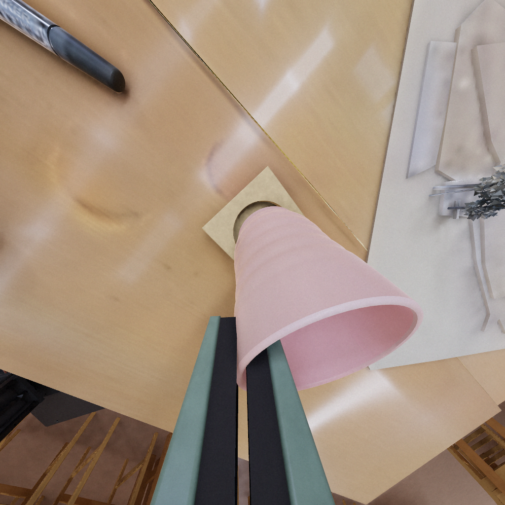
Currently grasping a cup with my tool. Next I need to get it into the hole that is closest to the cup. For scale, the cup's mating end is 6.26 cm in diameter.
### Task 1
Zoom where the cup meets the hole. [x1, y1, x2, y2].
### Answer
[170, 120, 440, 390]
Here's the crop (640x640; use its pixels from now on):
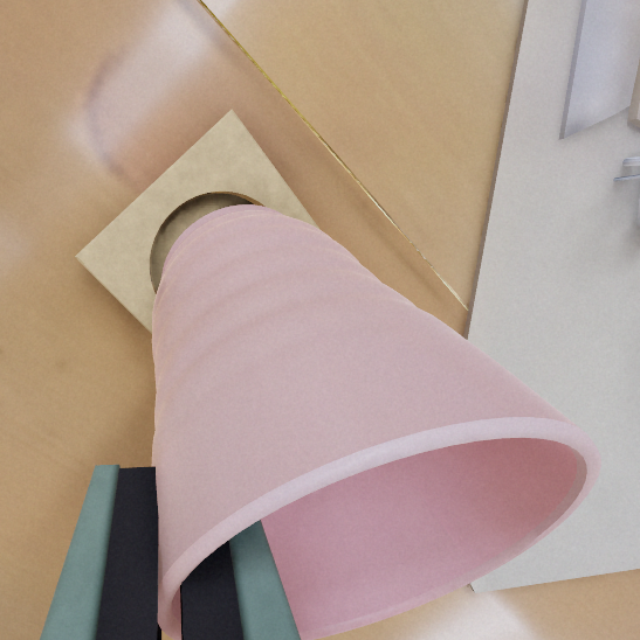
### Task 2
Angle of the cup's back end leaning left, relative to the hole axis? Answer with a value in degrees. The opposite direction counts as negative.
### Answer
-4
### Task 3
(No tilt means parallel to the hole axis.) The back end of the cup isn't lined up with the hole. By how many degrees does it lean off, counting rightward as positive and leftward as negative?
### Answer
+4°
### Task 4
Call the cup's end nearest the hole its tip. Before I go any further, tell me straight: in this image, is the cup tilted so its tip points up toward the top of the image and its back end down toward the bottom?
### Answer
Yes
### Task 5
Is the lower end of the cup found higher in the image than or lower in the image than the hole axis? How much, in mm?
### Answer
lower, 2 mm
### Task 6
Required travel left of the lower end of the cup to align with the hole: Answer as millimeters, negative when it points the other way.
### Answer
2
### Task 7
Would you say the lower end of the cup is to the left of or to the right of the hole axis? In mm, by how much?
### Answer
right, 2 mm
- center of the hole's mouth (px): (221, 266)
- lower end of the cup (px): (235, 277)
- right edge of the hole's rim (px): (290, 265)
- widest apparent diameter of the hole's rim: 144 px
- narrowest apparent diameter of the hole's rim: 139 px
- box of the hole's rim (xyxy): [149, 191, 290, 334]
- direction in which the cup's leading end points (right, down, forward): [-0.18, -0.57, 0.80]
